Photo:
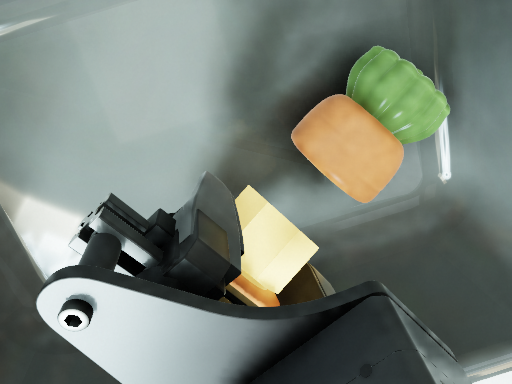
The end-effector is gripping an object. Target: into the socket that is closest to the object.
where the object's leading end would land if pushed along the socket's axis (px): (322, 173)
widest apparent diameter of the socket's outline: 87 px
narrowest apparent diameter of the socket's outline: 8 px
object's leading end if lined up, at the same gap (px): (292, 207)
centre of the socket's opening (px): (326, 170)

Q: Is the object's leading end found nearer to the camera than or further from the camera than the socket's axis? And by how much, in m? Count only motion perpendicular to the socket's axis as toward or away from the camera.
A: Can't tell exactly from this view: probably between 0.0270 m nearer and 0.0110 m nearer. I'd look again from closer, or from another side.
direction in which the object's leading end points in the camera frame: [0.66, -0.75, 0.00]
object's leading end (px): (283, 215)
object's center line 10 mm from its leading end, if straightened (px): (263, 237)

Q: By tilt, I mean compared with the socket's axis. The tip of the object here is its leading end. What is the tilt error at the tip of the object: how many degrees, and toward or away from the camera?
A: 14° away from the camera

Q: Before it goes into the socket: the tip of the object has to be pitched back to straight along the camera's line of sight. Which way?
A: Toward the lens
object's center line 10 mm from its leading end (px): (262, 239)
